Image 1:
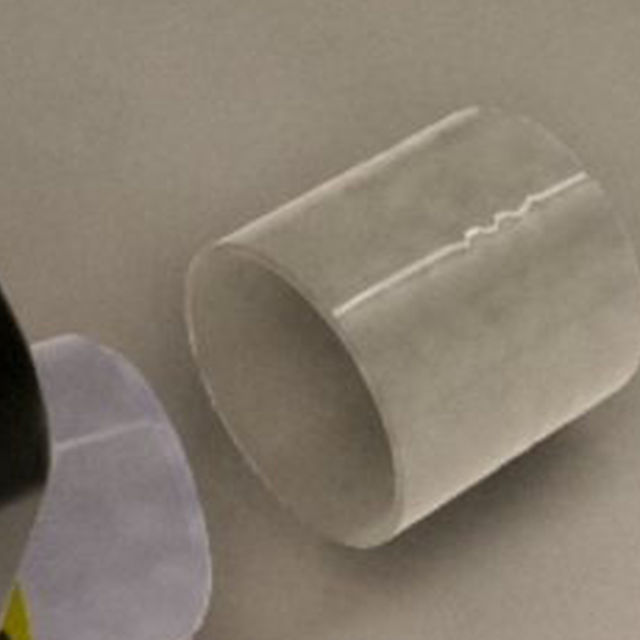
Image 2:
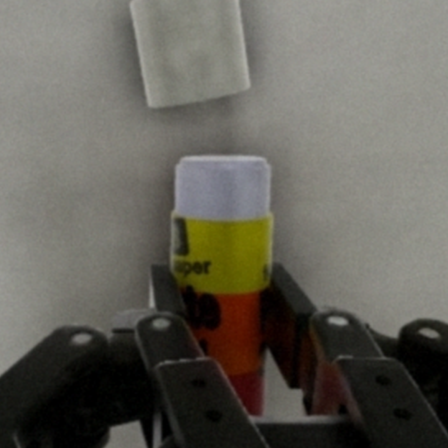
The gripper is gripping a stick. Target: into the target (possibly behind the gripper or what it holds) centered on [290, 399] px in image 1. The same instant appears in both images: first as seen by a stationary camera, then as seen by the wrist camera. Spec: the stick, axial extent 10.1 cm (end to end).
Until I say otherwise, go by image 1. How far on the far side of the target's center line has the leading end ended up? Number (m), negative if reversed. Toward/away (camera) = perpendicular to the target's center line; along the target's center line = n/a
-0.0057
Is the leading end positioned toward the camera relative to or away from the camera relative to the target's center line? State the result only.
toward
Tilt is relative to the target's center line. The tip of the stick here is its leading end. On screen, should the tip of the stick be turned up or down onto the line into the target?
up
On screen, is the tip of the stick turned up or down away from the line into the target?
down
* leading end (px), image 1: (141, 491)
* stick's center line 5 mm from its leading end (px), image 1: (84, 509)
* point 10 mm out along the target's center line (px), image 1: (197, 454)
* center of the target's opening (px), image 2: (198, 96)
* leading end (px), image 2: (222, 158)
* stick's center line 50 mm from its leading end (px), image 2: (218, 322)
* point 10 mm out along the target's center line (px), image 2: (203, 130)
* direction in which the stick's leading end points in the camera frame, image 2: [-0.01, -0.98, -0.18]
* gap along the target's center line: 0.0182 m
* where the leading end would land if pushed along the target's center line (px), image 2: (213, 94)
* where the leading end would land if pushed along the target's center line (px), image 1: (318, 385)
